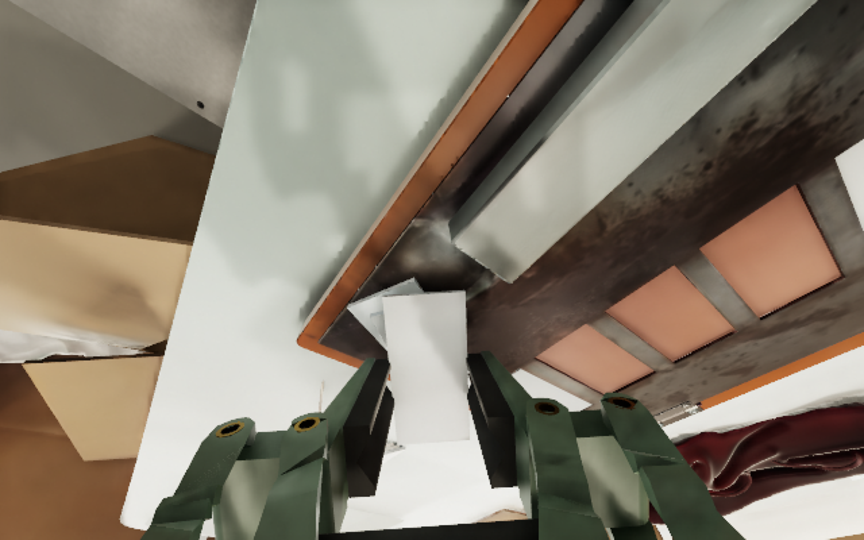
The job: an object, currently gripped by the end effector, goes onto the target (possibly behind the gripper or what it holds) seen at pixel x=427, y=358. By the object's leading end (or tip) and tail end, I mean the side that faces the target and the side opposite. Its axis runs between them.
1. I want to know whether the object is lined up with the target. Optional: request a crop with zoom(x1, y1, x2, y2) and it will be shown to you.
zoom(260, 160, 610, 510)
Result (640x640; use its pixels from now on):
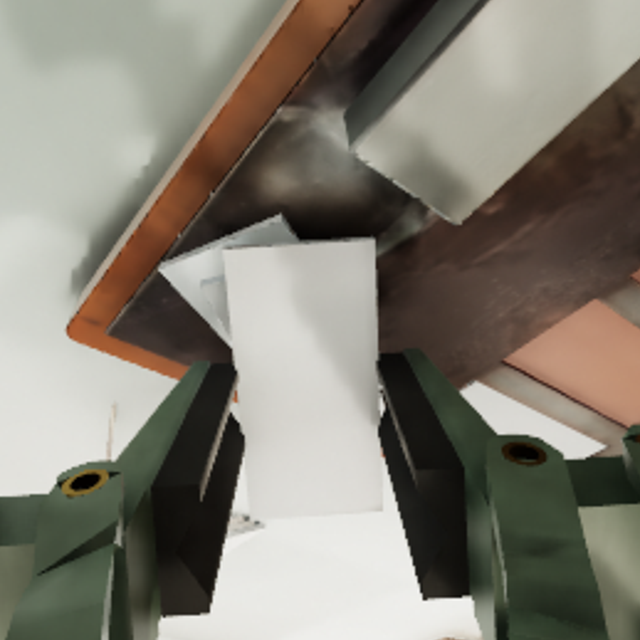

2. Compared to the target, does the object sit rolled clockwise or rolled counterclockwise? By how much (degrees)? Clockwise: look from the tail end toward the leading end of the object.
12.3° clockwise

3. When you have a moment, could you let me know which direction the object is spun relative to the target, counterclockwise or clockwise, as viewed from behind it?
Clockwise

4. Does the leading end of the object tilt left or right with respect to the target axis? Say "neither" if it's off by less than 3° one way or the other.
neither

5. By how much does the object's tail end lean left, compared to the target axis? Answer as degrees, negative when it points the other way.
0.0

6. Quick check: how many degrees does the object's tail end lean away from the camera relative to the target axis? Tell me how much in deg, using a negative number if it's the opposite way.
-23.1

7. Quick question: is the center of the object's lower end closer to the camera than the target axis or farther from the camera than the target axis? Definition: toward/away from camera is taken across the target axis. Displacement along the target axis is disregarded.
closer

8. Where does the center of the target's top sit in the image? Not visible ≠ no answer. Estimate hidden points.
(306, 361)

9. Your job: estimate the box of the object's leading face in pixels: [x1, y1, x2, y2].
[223, 236, 382, 514]

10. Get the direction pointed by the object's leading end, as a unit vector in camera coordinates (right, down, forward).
[-0.03, -0.22, 0.97]

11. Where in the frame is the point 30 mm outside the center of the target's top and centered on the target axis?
(309, 466)

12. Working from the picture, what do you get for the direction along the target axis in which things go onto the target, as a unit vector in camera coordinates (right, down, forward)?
[-0.04, -0.59, 0.81]

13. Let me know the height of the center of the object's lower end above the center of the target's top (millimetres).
15.9

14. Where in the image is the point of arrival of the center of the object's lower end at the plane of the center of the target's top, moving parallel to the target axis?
(306, 333)

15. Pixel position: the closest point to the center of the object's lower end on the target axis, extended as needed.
(307, 412)
